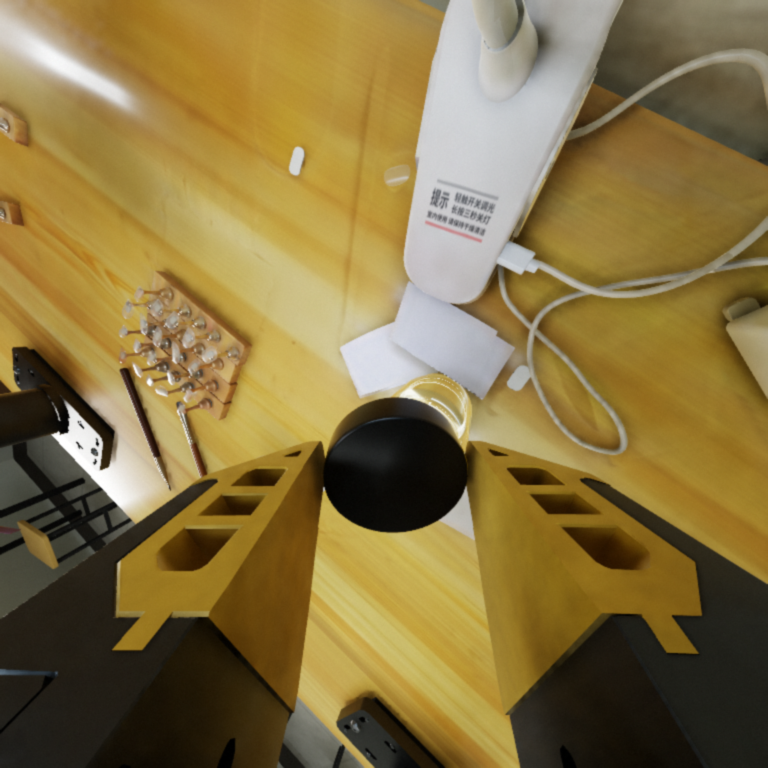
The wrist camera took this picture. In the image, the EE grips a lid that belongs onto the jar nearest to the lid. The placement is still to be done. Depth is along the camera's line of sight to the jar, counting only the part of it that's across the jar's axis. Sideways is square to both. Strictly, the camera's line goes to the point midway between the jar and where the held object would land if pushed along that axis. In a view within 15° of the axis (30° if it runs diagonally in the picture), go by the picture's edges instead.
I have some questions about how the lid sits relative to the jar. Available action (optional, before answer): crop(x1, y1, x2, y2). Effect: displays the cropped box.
crop(260, 330, 530, 600)
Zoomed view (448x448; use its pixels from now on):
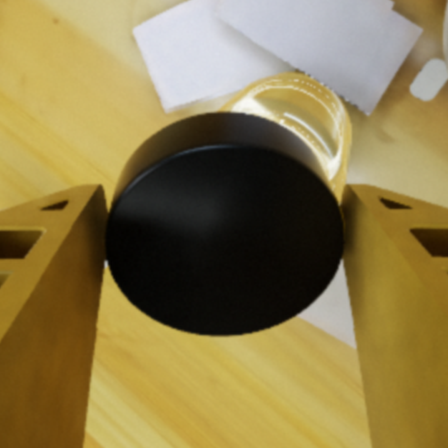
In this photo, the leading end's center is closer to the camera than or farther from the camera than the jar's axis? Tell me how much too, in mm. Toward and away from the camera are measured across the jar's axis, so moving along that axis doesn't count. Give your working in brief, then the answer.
Leading end at (221, 207), jar at (253, 190)
Gap along the axis ≈ 27.7 mm
Pushed straight on, it lands at (252, 160)
Its miss has a component of 24.9 px closer to the camera
Scale that way ≈ 3.03 px/mm
Offset = 24.9 / 3.03 = 8.2 mm
Answer: 8.2 mm closer
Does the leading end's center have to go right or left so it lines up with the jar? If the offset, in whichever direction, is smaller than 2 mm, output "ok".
right
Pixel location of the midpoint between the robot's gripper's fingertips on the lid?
(223, 197)
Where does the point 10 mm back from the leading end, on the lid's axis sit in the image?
(224, 238)
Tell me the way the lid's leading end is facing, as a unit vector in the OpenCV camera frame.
[-0.02, -0.40, 0.92]
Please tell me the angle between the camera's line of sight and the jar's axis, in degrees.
31
